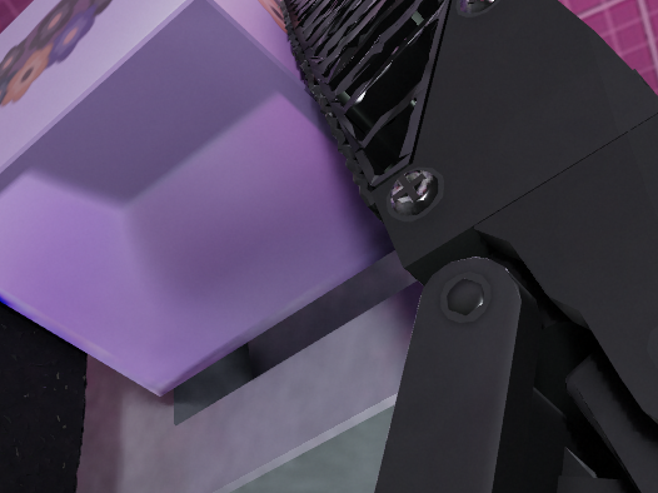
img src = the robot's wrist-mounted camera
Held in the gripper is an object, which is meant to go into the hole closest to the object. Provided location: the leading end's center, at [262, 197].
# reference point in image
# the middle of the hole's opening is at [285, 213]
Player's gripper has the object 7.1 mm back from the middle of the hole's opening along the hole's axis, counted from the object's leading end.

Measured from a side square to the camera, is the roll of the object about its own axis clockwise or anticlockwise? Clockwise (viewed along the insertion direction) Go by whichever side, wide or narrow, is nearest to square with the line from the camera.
Clockwise
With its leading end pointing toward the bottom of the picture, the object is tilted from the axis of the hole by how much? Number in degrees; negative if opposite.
-1
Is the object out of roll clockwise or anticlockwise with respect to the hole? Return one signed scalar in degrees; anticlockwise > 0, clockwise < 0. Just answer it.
1
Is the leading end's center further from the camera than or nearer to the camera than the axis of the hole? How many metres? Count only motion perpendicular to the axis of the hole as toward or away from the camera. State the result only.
0.000 m
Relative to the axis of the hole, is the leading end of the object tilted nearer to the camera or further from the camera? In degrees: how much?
Further, 3°
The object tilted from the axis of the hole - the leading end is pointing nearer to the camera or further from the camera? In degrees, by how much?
Further, 3°
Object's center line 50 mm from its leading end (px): [97, 66]
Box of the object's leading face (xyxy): [151, 34, 449, 400]
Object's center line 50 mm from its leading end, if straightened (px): [97, 59]
